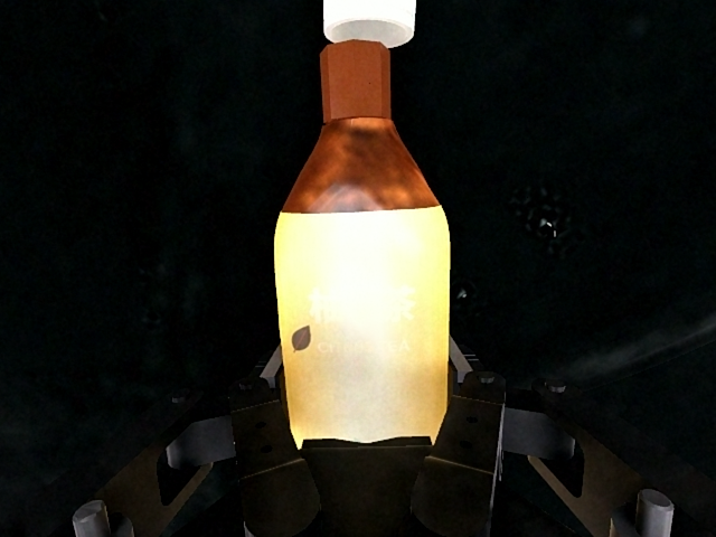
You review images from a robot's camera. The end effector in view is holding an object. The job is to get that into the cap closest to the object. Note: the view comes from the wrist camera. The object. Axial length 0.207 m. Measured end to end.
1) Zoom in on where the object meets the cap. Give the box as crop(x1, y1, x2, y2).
crop(180, 0, 510, 330)
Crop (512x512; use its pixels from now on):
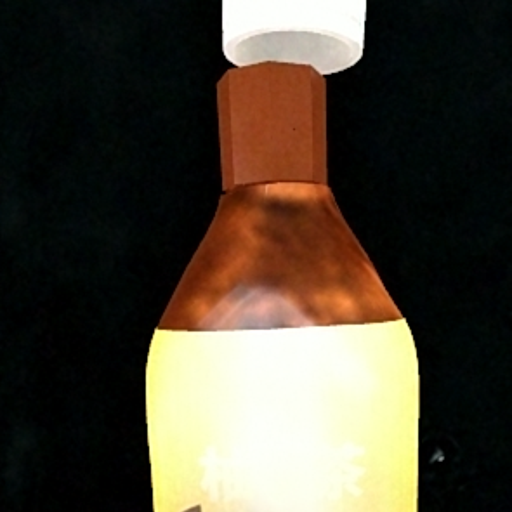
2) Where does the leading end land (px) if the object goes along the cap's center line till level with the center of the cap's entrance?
(271, 57)
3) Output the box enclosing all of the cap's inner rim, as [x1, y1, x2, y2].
[233, 30, 351, 74]
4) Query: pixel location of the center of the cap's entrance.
(292, 54)
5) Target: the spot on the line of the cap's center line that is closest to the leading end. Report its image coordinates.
(292, 78)
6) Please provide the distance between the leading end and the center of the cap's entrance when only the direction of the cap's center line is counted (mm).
4.5 mm
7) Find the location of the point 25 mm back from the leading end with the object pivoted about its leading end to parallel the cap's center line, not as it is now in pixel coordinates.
(268, 204)
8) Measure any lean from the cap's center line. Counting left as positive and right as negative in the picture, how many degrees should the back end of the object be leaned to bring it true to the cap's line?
3.6°
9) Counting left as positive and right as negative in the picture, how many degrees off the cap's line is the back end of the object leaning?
-3.6°
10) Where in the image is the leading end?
(270, 81)
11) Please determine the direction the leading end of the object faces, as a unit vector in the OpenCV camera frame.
[-0.04, -0.97, -0.25]
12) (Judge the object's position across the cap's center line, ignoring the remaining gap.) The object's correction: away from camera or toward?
Toward the camera.
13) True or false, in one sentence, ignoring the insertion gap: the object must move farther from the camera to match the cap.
False, it must not move farther from the camera.
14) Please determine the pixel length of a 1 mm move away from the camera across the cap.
1.8
